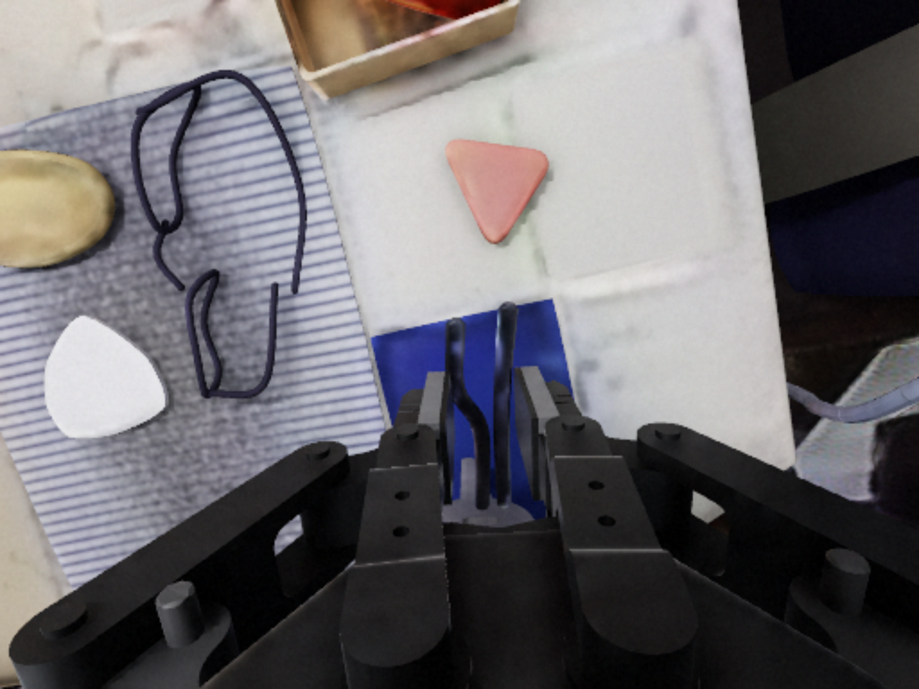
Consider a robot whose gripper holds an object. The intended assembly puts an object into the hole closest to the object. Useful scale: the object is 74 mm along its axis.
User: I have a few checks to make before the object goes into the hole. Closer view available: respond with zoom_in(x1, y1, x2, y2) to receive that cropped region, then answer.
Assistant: zoom_in(410, 390, 590, 570)
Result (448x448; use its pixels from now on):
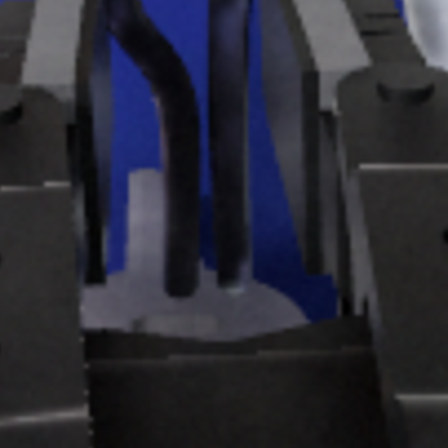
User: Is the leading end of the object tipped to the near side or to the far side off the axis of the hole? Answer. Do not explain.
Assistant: Far side
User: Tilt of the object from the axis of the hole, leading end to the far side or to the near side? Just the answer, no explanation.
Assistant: Far side
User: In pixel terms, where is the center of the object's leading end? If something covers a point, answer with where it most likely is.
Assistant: (207, 293)
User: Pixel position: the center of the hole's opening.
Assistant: (175, 324)
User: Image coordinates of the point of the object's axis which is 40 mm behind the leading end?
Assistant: (208, 46)
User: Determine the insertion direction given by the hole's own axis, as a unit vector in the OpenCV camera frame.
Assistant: [0.00, 0.99, 0.15]
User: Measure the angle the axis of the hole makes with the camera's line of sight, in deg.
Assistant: 63°
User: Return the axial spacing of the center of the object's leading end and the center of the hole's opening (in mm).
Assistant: 4.7 mm
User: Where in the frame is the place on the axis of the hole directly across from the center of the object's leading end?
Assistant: (175, 292)
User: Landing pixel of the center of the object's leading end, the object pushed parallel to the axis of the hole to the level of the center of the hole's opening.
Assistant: (206, 325)
